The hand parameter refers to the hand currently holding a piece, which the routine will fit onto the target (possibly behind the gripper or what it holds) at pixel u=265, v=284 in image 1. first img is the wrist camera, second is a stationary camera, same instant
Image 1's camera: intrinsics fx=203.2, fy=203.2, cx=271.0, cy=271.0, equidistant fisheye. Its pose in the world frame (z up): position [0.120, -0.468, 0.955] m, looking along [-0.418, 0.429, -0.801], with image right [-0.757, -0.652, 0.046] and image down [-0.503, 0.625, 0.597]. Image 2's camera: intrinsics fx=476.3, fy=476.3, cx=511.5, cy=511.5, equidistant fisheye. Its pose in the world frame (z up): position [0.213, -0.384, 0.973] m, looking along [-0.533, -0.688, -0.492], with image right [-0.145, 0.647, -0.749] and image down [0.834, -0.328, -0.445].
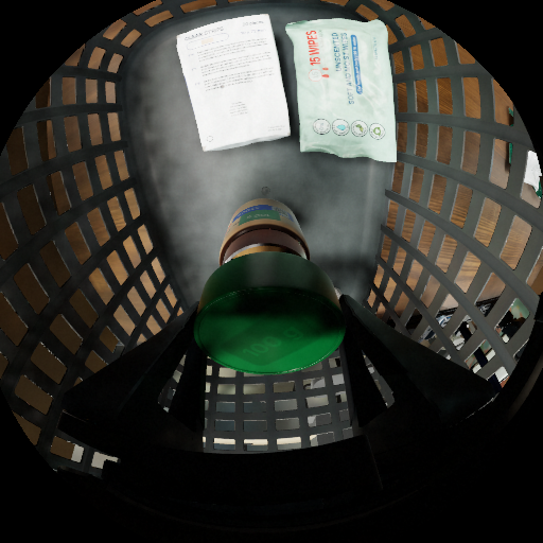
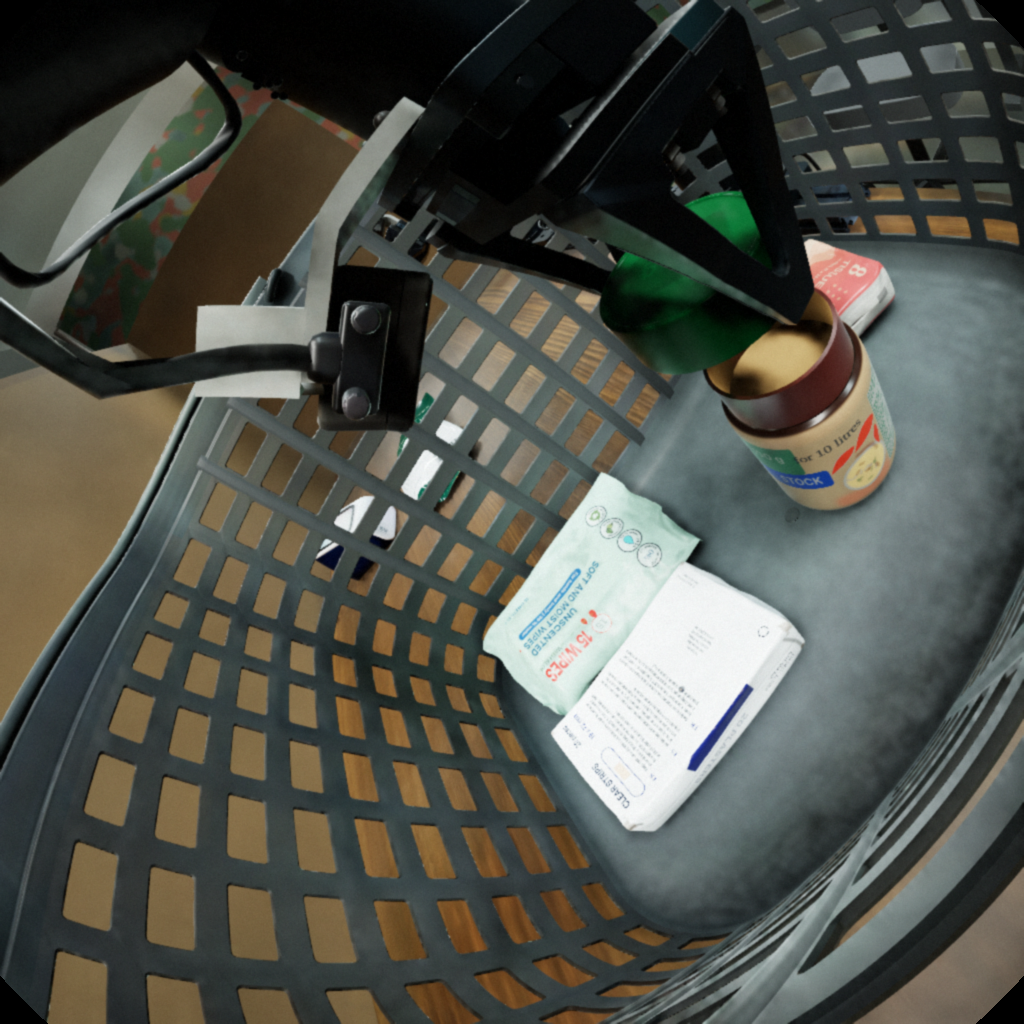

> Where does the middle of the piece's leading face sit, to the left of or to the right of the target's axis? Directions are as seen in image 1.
right

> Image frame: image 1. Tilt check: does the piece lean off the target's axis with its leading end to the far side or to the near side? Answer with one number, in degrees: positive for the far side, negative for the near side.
0

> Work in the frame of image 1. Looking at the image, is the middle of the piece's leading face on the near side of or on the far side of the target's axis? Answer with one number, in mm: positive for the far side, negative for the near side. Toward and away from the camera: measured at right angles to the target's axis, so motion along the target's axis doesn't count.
-8

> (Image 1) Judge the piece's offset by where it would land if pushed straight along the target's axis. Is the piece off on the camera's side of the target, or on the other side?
the camera's side

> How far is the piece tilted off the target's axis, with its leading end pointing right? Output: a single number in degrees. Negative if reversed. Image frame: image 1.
1

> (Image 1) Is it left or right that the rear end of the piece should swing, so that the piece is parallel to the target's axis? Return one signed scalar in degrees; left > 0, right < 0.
-1
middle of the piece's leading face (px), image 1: (269, 309)
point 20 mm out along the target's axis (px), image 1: (266, 307)
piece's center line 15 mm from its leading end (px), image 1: (269, 334)
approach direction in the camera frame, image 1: [-0.05, -0.60, 0.80]
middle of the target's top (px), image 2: (766, 337)
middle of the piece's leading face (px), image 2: (711, 297)
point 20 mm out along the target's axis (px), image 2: (739, 299)
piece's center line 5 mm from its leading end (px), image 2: (702, 287)
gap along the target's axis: 30 mm
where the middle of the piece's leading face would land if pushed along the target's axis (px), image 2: (753, 353)
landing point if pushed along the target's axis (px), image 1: (267, 273)

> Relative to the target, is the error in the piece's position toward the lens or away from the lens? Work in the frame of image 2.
Toward the lens
